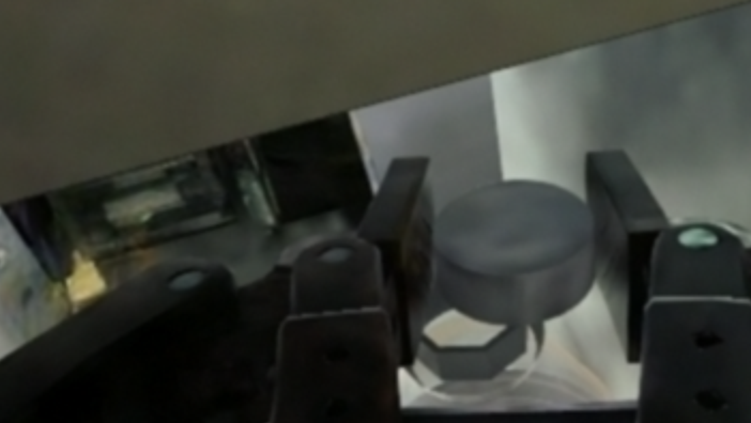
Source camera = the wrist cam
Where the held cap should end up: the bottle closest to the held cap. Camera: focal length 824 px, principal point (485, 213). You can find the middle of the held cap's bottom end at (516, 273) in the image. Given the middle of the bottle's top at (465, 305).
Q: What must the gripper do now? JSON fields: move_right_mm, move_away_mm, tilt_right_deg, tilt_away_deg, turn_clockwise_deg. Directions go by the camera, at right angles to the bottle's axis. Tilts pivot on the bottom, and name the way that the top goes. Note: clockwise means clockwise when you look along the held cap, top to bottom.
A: {"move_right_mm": -9.9, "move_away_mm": -2.5, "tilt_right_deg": -2, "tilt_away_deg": -6, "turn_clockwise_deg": 0}
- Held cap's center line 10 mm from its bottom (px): (512, 227)
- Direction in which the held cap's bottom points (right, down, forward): [0.09, 0.82, 0.57]
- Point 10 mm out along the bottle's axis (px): (457, 266)
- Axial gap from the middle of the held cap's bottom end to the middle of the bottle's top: 4 mm
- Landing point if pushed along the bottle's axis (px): (518, 287)
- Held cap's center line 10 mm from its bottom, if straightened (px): (511, 232)
